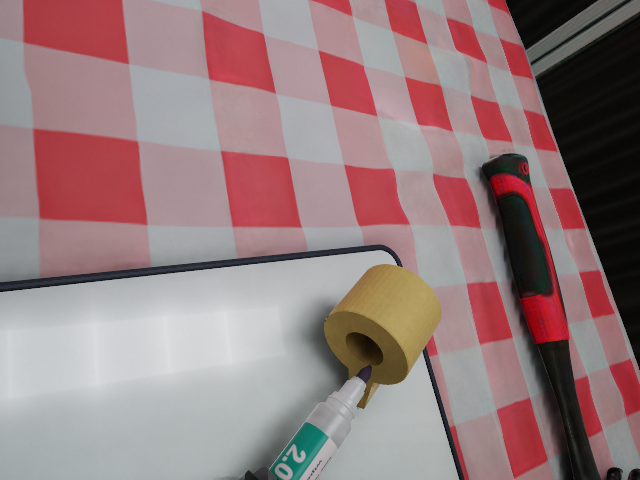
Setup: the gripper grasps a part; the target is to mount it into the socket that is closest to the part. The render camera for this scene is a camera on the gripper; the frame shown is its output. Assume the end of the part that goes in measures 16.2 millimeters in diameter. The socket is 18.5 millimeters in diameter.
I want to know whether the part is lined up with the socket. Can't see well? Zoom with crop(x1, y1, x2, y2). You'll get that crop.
crop(210, 270, 410, 470)
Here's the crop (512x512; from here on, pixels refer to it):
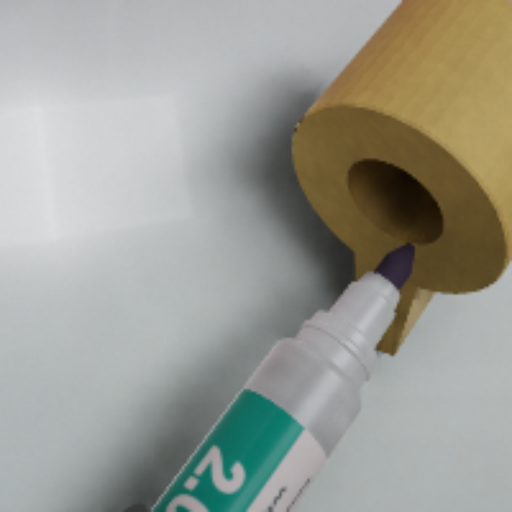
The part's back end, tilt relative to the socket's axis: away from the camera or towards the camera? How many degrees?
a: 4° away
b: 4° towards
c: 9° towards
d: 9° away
d
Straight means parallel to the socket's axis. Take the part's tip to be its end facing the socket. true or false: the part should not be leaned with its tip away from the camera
false
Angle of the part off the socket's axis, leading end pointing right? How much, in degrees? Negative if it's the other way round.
1
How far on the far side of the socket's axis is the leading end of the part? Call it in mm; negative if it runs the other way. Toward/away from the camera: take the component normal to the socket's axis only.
3
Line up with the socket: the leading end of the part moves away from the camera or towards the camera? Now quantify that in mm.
3 mm towards
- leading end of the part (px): (411, 245)
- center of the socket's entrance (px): (394, 202)
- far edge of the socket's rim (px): (377, 227)
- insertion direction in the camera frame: [0.55, -0.53, 0.64]
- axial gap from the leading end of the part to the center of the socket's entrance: 2 mm
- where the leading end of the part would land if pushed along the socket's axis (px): (418, 235)
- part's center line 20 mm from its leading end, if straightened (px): (349, 335)
